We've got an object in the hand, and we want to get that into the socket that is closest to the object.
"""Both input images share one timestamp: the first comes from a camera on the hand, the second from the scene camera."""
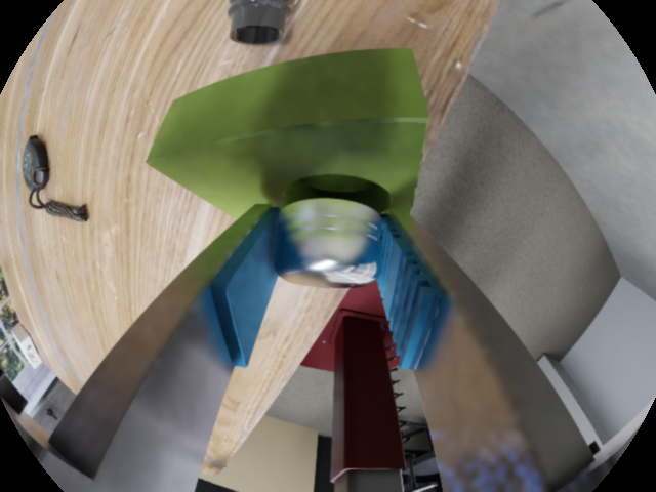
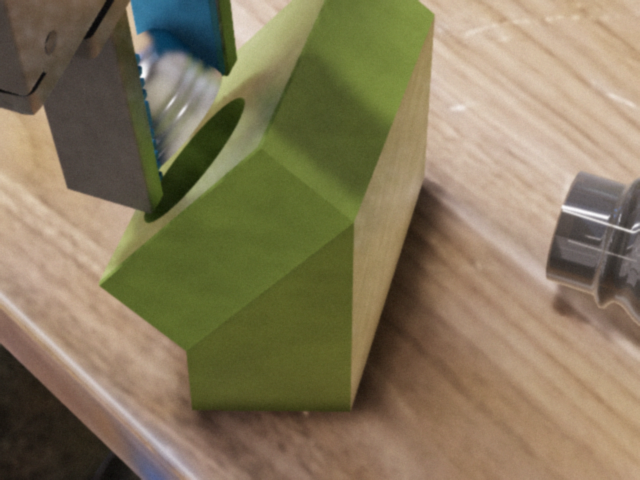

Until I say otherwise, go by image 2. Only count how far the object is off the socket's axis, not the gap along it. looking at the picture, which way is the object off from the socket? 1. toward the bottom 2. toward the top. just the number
2
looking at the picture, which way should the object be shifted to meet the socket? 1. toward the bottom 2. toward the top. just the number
1
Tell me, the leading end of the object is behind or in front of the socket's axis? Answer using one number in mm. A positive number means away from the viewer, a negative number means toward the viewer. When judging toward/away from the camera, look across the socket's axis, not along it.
-1.8
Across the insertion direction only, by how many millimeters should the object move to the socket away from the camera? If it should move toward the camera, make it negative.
+1.8 mm
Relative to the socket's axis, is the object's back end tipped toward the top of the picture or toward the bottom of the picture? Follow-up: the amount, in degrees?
Up, 1 degree
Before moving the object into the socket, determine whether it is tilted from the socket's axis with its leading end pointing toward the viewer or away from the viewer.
Away
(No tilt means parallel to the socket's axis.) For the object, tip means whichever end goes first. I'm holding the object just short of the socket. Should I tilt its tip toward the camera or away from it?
Toward the camera.
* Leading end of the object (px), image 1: (330, 221)
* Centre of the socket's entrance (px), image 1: (337, 201)
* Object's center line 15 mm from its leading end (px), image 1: (327, 266)
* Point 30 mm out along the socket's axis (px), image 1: (331, 287)
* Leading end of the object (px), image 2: (175, 126)
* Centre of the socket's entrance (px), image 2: (194, 159)
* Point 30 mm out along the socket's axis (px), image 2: (96, 83)
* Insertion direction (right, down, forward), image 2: [0.76, 0.60, 0.27]
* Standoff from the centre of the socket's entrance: 8.9 mm
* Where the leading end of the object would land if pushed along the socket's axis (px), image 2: (204, 149)
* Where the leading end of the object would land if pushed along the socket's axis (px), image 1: (331, 196)
